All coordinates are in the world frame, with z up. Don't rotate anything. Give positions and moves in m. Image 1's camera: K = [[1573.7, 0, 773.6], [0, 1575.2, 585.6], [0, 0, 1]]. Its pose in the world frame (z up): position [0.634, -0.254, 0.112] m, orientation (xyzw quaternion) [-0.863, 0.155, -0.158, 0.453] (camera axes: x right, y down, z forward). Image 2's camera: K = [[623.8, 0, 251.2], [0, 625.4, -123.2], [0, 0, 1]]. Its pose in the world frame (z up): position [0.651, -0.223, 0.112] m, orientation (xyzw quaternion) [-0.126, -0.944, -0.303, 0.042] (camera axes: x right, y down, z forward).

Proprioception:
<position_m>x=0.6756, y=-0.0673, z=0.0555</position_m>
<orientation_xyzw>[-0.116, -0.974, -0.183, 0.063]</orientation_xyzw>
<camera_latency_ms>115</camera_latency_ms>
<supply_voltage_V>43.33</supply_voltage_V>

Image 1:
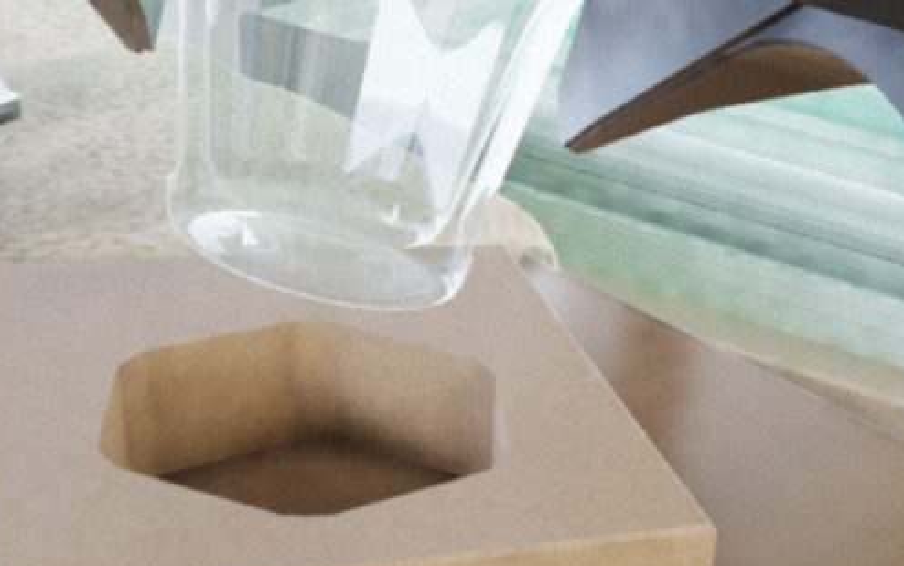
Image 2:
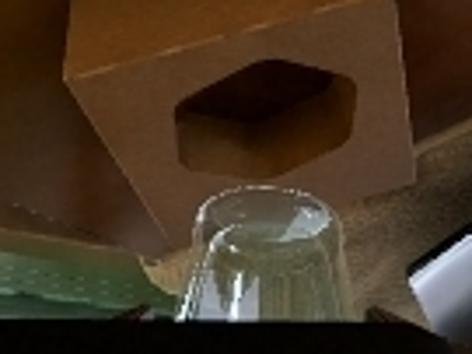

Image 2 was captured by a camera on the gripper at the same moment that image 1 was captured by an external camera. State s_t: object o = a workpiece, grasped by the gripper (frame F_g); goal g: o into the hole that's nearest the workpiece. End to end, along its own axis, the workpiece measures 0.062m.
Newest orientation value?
[-0.116, -0.974, -0.183, 0.063]
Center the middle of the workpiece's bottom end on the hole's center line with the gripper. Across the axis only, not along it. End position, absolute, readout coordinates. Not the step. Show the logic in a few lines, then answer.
Now at x=0.6756, y=-0.0673, z=0.0555
Move by x=-0.0065, y=-0.0300, z=0.0000
x: 0.6756 - 0.0065 = 0.6691
y: -0.0673 - 0.0300 = -0.0973
z: 0.0555 + 0.0000 = 0.0555
Answer: x=0.6691, y=-0.0973, z=0.0555
